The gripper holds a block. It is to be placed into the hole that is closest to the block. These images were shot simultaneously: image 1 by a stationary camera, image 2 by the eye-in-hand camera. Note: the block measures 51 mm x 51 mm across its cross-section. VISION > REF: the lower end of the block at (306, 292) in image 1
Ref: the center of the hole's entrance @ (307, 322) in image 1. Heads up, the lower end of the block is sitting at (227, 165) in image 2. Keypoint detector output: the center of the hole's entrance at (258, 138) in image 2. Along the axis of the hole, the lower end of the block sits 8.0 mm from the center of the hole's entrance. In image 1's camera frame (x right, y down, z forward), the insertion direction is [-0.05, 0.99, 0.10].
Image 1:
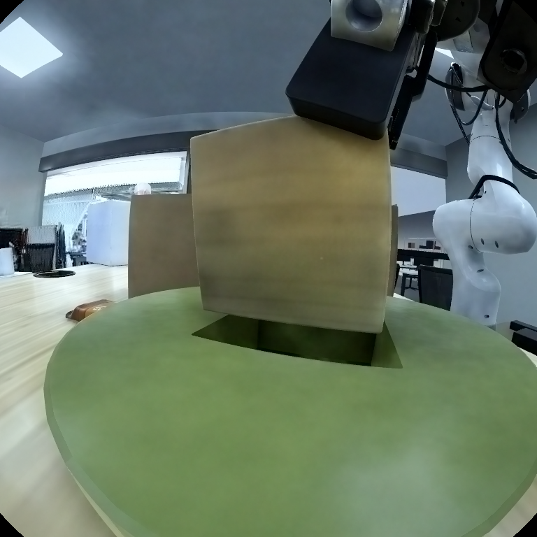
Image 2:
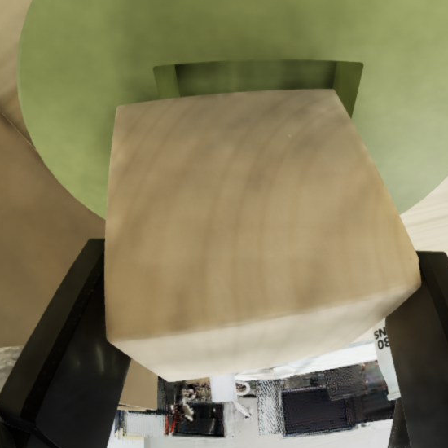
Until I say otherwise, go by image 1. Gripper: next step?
Tilt the block's rear end 4° right and 9° away from the camera, pivoting on its leading end. Twist it 4° counterclockwise, as seen from its rear end. Shift the block 1.3 mm right and 9.3 mm toward the camera. Then guide it straight in.
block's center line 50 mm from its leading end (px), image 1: (302, 144)
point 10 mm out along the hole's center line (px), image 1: (310, 291)
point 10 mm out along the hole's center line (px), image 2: (260, 163)
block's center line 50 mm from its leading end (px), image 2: (265, 347)
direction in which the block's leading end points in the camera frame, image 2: [-0.22, -0.84, 0.50]
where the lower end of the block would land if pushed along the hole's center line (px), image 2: (228, 146)
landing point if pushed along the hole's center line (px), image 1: (304, 314)
